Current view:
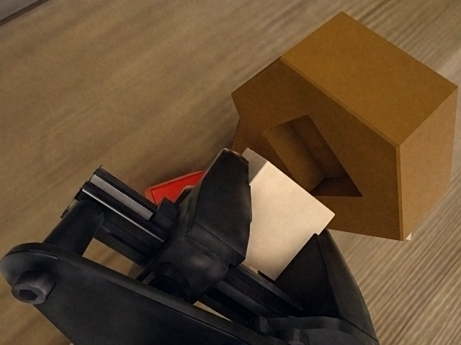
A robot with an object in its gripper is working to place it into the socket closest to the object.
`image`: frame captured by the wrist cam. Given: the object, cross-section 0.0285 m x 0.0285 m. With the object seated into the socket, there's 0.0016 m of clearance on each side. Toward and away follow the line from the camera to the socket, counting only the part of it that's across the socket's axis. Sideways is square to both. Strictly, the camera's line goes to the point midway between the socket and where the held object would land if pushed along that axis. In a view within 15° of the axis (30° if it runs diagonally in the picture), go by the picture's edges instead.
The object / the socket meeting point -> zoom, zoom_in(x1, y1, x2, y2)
zoom_in(230, 70, 420, 260)
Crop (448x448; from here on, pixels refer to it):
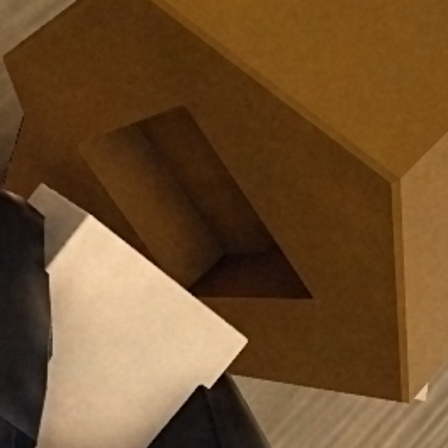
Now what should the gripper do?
Swing the object's back end 9° up in the image and 23° closer to the camera, pivoting on its leading end. Turn it 3° counterclockwise, as seen from its back end. Then slide it straight in.
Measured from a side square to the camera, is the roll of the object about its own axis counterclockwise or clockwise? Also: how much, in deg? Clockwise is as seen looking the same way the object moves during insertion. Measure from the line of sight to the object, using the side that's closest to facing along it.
clockwise, 23°
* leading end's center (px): (136, 254)
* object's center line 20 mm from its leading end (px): (51, 361)
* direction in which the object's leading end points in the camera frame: [0.61, -0.79, -0.07]
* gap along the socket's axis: 9.8 mm
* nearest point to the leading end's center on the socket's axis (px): (137, 255)
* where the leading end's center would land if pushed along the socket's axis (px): (181, 213)
